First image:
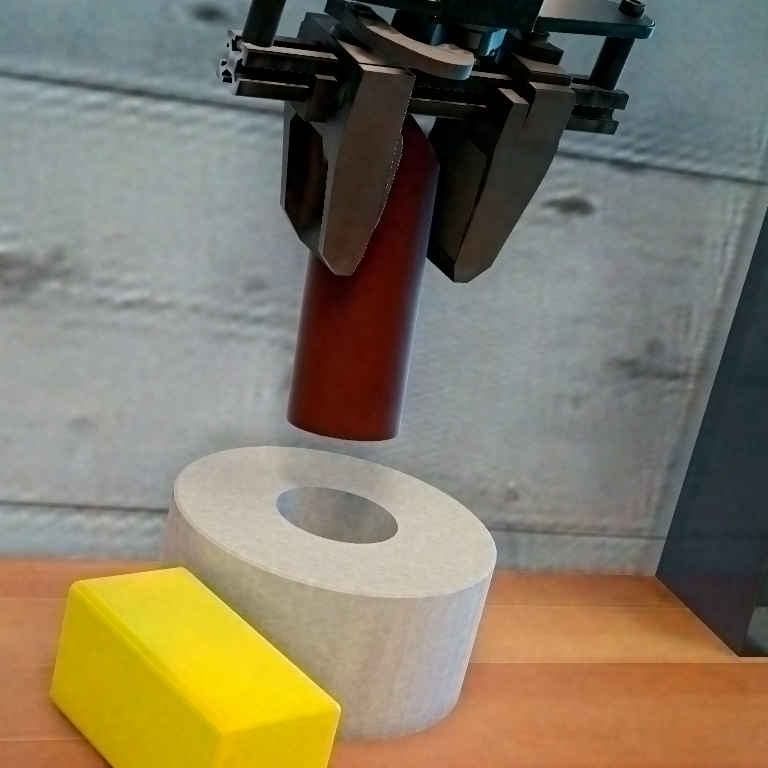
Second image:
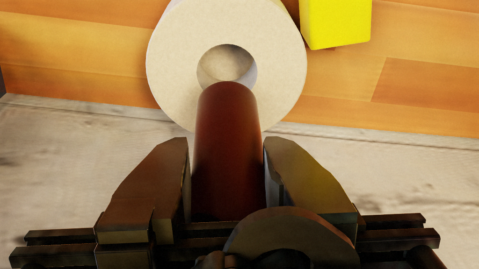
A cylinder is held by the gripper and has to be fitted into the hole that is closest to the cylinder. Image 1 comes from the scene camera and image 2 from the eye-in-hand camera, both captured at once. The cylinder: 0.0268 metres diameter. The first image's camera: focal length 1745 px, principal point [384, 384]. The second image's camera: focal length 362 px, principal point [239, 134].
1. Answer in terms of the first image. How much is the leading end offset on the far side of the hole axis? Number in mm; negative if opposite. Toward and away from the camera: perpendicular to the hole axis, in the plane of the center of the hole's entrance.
6.1
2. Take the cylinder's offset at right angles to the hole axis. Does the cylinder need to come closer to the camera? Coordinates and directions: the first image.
Yes.
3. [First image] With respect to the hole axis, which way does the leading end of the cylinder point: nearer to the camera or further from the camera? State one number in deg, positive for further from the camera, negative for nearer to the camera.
-7
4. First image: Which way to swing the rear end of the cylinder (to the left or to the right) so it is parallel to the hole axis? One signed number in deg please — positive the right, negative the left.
5
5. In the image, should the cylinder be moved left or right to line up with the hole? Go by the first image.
Right
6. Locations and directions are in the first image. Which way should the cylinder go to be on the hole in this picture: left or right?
right
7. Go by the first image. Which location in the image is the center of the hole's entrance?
[337, 514]
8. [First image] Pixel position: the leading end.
[342, 426]
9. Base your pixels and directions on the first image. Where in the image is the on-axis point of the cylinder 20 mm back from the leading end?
[354, 343]
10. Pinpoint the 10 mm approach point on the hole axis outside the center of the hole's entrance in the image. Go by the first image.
[346, 476]
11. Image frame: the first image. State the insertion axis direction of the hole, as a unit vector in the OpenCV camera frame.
[-0.22, 0.92, 0.33]
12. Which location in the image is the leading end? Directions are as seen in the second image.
[227, 105]
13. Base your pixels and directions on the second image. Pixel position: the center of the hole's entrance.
[227, 73]
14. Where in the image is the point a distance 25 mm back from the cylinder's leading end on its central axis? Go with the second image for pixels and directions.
[228, 143]
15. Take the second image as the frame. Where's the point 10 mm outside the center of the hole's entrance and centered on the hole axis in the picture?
[227, 82]
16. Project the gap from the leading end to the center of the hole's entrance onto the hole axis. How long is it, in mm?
19.6 mm
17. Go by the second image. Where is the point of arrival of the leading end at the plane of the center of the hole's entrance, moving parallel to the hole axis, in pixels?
[226, 86]
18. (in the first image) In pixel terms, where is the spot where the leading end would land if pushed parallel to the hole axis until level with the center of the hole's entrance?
[324, 501]
